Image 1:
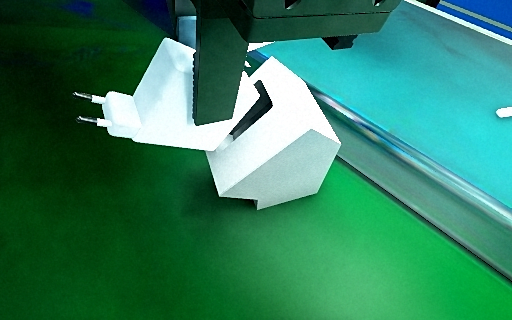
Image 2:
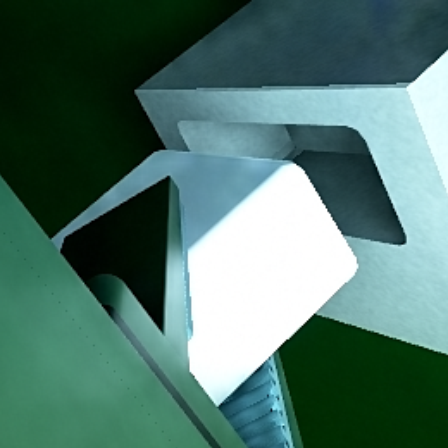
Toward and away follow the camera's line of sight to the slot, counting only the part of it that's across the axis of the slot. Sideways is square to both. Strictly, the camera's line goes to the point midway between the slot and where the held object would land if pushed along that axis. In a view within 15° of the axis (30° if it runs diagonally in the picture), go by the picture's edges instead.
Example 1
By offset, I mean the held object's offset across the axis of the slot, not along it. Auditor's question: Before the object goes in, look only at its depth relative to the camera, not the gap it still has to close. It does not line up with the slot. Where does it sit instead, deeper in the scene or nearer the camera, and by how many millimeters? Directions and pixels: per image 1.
Deeper in the scene, 0.6 mm

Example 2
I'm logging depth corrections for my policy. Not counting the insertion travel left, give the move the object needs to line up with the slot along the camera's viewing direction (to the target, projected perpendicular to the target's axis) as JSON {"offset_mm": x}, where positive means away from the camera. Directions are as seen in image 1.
{"offset_mm": -0.6}

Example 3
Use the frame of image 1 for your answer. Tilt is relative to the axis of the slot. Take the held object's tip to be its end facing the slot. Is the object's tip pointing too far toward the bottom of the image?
No

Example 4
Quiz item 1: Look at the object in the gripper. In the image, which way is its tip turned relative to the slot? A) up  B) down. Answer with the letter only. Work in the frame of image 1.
A

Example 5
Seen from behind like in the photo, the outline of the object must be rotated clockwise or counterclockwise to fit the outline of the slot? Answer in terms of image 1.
clockwise

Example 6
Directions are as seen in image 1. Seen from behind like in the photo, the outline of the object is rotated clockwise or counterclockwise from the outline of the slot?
counterclockwise

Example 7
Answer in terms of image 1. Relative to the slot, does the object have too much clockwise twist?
No.
